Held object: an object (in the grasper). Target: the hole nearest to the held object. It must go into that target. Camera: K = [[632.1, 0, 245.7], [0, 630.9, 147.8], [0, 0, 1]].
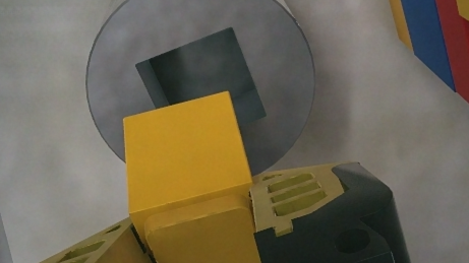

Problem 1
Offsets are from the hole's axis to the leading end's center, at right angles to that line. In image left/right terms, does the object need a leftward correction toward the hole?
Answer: No
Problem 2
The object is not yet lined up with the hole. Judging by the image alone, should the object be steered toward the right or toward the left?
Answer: Toward the right
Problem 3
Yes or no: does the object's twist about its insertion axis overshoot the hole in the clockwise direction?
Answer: Yes
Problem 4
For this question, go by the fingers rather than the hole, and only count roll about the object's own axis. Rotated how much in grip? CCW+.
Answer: -7°
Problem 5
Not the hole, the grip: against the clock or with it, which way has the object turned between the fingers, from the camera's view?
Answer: with
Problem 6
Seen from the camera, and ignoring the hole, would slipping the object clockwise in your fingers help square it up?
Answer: No
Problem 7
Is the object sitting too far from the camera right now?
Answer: Yes
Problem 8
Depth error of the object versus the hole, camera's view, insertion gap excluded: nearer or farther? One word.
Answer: farther
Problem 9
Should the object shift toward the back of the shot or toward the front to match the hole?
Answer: Toward the front
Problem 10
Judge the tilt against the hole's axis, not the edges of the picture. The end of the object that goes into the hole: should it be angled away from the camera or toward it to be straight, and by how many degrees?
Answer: Away from the camera, 15°
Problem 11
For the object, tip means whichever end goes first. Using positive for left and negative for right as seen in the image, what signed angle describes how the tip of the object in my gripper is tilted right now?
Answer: 5°
